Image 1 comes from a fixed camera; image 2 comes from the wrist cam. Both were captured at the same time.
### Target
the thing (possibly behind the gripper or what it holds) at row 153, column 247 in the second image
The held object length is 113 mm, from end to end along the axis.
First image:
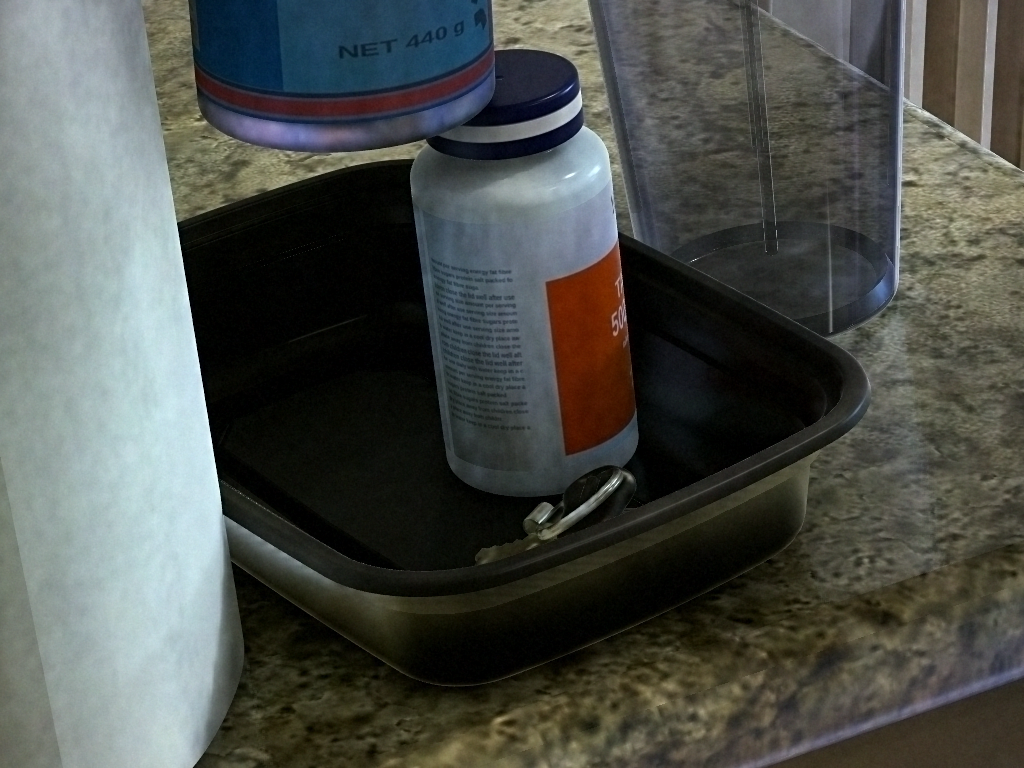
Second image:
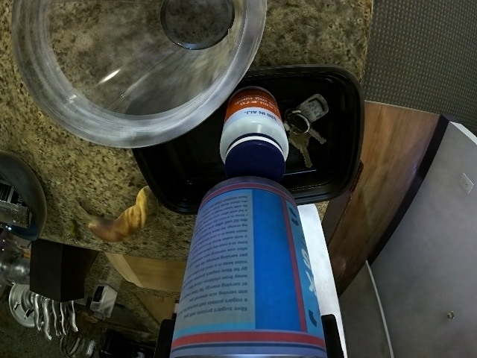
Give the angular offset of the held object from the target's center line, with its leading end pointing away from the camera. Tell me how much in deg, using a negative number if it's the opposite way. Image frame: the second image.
+3.7
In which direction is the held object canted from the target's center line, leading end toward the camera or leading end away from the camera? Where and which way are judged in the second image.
Away
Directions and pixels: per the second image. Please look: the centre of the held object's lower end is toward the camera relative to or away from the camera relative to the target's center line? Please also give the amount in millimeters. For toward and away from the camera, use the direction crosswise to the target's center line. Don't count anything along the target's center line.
Away, 8.8 mm
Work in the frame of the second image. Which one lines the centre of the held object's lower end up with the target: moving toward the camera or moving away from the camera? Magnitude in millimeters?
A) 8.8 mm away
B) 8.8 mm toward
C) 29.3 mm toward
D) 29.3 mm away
B
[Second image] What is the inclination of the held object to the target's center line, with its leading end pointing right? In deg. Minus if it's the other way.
-0.5
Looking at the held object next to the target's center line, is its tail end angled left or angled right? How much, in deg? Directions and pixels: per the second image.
Right, 0.5°
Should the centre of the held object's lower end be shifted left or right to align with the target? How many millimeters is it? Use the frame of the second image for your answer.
Left, 1.2 mm
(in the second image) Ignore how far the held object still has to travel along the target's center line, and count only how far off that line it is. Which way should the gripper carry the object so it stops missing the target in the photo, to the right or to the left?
It should carry it to the left.
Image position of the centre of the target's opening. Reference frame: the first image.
(412, 345)
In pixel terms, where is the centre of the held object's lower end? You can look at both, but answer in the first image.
(347, 99)
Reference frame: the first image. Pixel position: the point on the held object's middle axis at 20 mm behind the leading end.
(341, 21)
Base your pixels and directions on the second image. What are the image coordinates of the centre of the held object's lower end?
(248, 215)
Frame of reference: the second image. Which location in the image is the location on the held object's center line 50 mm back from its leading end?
(248, 273)
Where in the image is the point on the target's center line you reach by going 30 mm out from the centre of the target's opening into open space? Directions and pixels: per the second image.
(246, 172)
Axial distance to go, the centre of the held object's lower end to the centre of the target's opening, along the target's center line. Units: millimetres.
70.4 mm
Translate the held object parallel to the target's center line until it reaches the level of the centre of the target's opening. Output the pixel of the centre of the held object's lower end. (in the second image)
(248, 161)
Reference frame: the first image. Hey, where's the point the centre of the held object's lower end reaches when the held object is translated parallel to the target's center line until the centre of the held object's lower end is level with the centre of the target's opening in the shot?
(383, 356)
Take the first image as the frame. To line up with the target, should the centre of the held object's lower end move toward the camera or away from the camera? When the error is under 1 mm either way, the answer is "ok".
Away
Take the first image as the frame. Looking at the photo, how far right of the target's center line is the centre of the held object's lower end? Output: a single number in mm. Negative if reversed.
-7.8
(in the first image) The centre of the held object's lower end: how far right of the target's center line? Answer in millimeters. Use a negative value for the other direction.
-7.8
